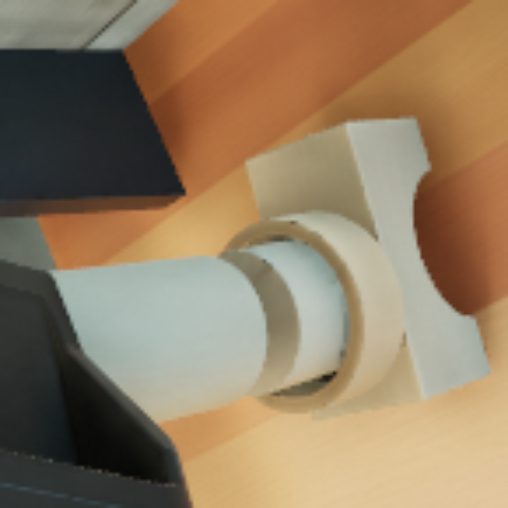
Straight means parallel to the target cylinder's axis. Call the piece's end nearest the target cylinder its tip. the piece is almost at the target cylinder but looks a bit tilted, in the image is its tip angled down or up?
its tip is angled down.
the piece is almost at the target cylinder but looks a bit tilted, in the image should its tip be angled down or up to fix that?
its tip should be angled up.
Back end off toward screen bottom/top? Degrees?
Toward screen top, 3°
